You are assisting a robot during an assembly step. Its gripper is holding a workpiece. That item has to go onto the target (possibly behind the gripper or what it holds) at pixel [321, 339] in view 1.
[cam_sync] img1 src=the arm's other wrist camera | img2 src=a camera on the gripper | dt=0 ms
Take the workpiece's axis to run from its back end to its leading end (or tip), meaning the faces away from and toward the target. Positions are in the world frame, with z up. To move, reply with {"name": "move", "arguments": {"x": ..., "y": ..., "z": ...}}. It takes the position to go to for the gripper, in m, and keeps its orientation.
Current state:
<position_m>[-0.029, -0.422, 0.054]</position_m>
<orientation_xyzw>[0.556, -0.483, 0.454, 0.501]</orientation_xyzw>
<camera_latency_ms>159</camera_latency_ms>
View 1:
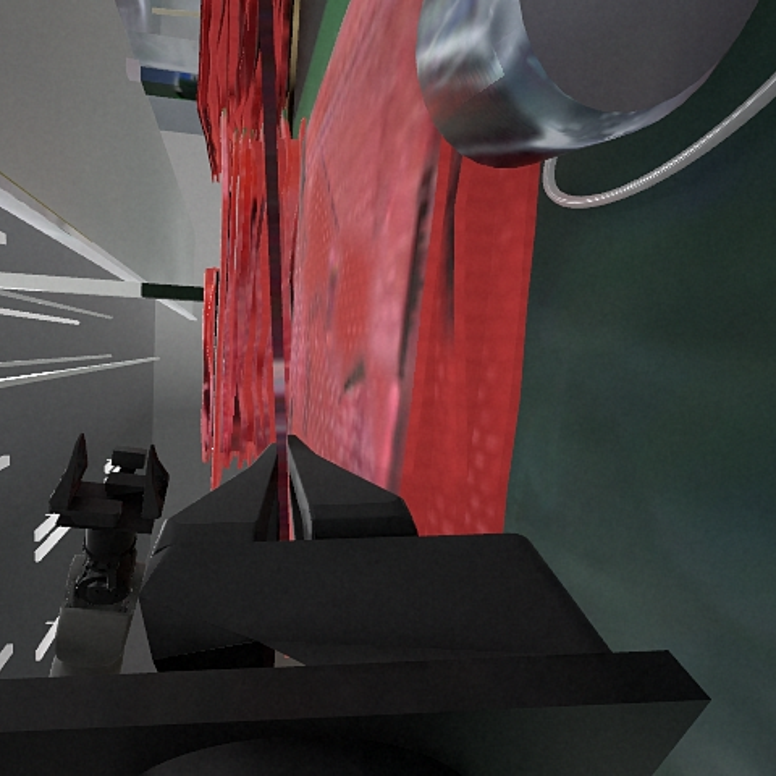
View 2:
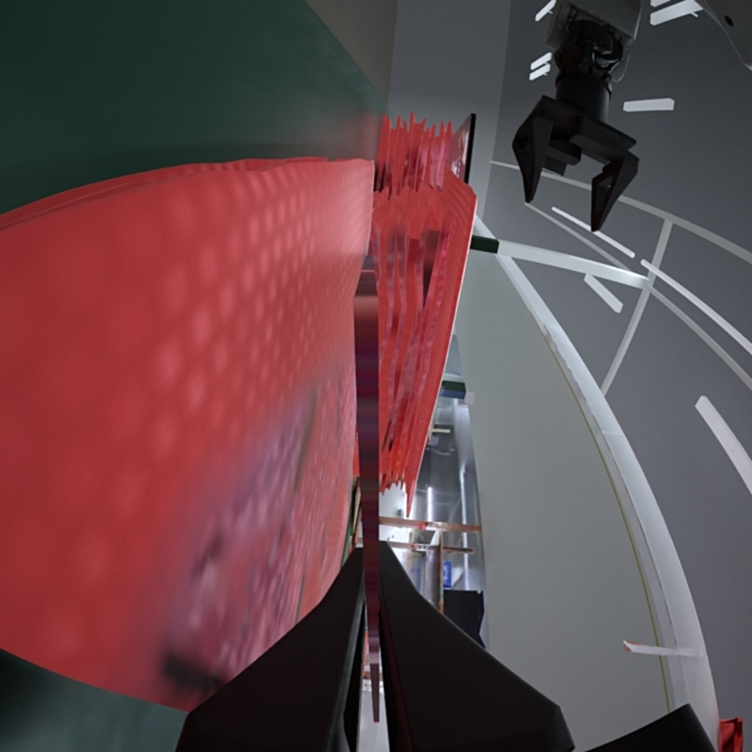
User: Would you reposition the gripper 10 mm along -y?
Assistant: {"name": "move", "arguments": {"x": -0.029, "y": -0.432, "z": 0.054}}
